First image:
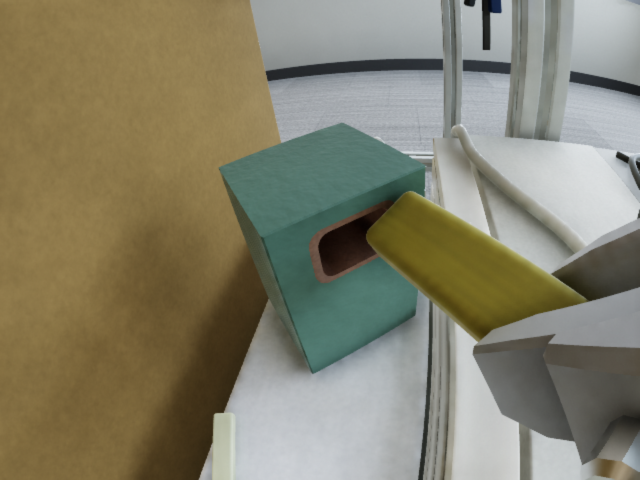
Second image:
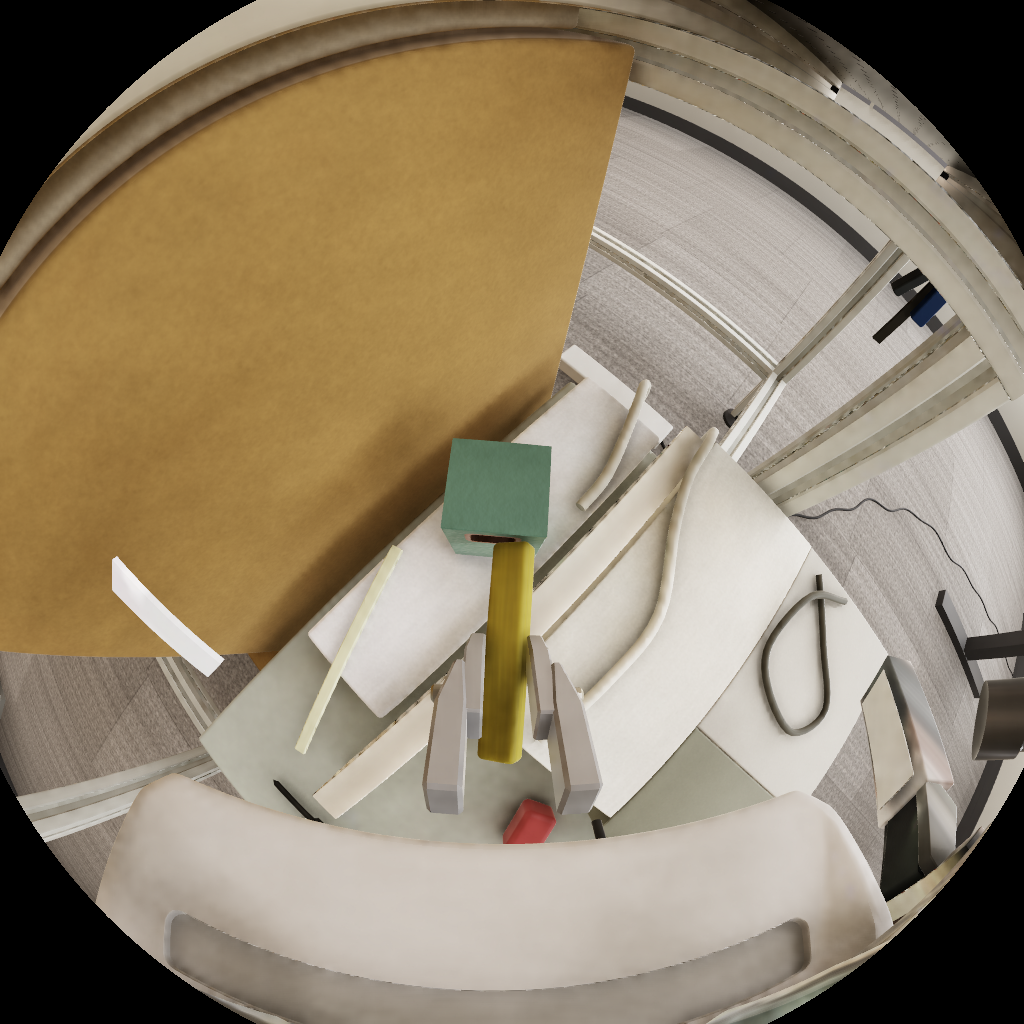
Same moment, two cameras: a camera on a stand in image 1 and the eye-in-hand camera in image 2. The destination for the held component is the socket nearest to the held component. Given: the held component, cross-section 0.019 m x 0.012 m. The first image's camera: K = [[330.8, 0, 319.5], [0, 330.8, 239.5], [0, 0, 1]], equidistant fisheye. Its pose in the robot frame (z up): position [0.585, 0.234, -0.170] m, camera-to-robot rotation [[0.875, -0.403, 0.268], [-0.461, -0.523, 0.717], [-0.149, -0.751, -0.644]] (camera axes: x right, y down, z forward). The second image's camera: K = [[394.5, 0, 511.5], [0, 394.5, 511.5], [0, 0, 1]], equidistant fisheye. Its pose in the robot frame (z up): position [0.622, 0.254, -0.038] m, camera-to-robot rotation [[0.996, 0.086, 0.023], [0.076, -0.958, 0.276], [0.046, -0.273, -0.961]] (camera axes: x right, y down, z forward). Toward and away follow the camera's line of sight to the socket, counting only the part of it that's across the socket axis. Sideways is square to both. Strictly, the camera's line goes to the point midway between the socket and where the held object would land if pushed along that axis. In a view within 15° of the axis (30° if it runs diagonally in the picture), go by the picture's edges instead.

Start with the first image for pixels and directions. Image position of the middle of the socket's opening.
[356, 242]
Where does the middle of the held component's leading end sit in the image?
[391, 221]
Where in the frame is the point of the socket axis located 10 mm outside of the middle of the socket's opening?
[377, 263]
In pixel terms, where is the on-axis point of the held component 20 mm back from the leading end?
[441, 256]
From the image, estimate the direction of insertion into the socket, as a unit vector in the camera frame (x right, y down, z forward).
[-0.46, -0.52, 0.72]
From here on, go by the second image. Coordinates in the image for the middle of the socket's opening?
[492, 539]
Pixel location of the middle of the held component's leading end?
[514, 543]
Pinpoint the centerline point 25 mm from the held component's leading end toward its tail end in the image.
[510, 594]
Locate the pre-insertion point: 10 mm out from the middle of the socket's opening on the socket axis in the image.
[491, 559]
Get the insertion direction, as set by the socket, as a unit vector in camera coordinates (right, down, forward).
[0.08, -0.96, 0.28]
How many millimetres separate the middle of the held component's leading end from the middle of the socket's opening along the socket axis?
2.0 mm
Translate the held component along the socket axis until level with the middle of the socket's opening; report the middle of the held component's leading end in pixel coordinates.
[514, 540]
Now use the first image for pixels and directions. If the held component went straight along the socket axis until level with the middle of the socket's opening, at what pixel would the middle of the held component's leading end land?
[387, 217]
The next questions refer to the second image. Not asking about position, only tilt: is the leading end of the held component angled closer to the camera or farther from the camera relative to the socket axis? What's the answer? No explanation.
farther
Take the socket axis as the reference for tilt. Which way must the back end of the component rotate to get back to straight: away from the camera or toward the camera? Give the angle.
Away from the camera, 4.8°
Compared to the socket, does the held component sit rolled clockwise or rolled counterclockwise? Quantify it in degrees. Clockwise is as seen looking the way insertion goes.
25.3 degrees counterclockwise
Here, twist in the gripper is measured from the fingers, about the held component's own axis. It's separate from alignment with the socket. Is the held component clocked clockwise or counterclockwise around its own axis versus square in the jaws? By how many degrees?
26.8 degrees counterclockwise
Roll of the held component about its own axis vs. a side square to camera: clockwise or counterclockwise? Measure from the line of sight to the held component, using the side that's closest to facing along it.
counterclockwise
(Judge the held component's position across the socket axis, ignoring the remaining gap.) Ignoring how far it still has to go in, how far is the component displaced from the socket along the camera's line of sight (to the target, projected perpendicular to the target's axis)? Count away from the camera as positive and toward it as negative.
-3.5 mm
